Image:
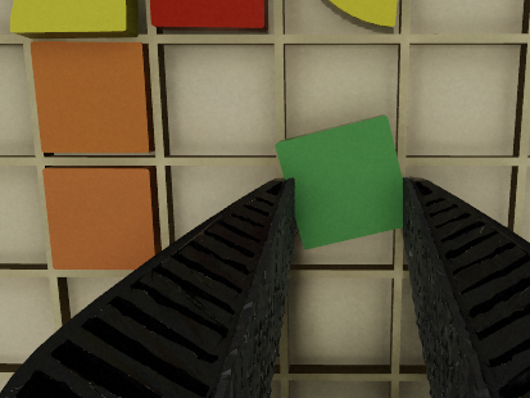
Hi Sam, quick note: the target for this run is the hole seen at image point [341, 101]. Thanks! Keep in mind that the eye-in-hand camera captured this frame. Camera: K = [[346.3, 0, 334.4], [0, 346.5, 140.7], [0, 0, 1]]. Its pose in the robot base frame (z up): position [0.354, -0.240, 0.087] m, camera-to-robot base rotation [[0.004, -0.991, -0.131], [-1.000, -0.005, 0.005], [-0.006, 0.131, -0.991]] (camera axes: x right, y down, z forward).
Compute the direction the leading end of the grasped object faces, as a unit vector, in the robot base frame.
[0.01, -0.03, -1.00]
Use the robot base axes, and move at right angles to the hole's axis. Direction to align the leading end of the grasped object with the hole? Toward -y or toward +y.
+y
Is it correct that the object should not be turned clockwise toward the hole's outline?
No
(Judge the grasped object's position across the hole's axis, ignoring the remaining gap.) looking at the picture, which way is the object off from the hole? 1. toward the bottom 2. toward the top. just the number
1
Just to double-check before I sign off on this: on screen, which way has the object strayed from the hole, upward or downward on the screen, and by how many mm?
Downward, 19 mm
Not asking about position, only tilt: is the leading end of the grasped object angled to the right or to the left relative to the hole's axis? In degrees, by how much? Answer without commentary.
2° right
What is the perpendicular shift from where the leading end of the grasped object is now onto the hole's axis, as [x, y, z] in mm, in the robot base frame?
[18.9, 0.9, 0.0]
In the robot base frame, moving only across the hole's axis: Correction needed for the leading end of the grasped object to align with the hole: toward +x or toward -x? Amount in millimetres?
19 mm +x
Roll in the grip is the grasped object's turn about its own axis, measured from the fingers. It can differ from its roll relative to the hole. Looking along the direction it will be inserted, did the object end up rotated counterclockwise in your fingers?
Yes
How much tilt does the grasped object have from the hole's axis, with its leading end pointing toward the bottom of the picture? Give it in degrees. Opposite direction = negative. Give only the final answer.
0
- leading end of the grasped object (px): (344, 179)
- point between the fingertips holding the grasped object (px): (348, 187)
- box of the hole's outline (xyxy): [282, 42, 401, 158]
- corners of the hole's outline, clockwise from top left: (282, 42), (401, 42), (397, 158), (284, 157)
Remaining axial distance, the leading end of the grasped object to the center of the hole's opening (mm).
Can't tell exactly when looking along the axis: about 0 to 7 mm. A look from the side would help.
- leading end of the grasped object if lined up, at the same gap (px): (341, 101)
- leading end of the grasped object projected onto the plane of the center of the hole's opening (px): (344, 177)
